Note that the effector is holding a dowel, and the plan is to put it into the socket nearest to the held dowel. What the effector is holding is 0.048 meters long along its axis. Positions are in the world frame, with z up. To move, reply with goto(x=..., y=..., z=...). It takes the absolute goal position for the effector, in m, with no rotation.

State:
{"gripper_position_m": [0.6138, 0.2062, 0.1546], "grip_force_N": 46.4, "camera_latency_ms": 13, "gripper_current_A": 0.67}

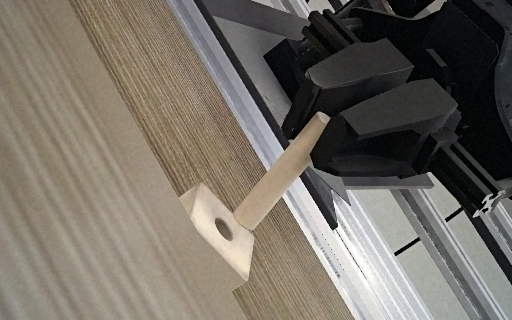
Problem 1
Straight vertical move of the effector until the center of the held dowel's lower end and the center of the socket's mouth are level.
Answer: goto(x=0.6138, y=0.2062, z=0.1465)

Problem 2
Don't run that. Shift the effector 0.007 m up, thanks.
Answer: goto(x=0.6138, y=0.2062, z=0.1616)
